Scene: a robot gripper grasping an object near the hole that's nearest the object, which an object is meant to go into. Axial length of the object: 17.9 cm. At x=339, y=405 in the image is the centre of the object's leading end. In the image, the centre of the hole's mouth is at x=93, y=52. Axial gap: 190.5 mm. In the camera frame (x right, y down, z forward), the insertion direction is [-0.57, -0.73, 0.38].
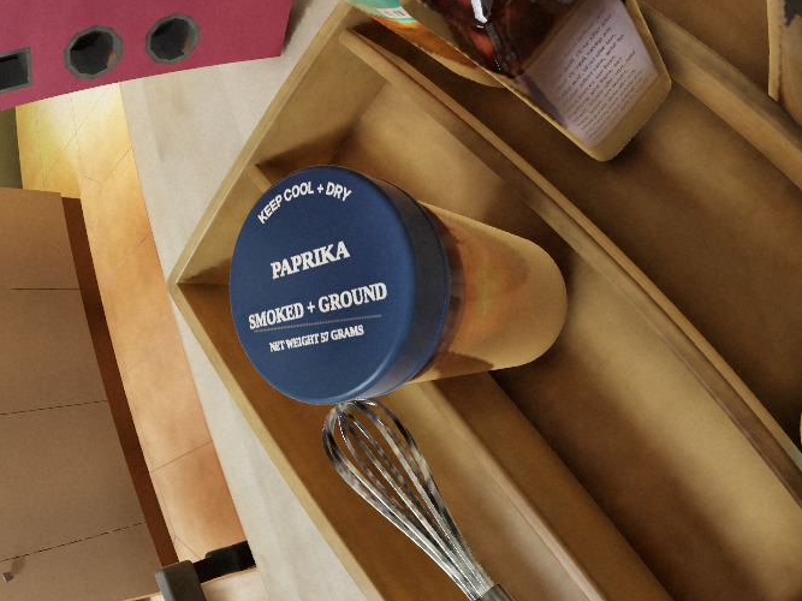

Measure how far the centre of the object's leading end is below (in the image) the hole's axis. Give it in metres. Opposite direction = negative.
-0.002

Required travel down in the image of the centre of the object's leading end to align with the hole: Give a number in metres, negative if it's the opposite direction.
+0.002

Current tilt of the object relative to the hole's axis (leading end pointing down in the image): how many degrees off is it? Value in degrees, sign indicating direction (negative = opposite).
+3.0

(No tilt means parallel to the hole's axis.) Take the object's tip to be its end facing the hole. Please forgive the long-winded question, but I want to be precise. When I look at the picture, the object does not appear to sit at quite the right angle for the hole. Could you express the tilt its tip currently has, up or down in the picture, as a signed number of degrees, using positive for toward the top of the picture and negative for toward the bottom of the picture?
-3.0°
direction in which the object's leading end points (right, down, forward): [-0.57, -0.70, 0.42]
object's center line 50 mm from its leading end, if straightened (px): x=467, y=577
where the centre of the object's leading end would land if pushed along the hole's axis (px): x=92, y=48
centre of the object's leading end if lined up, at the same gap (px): x=338, y=409
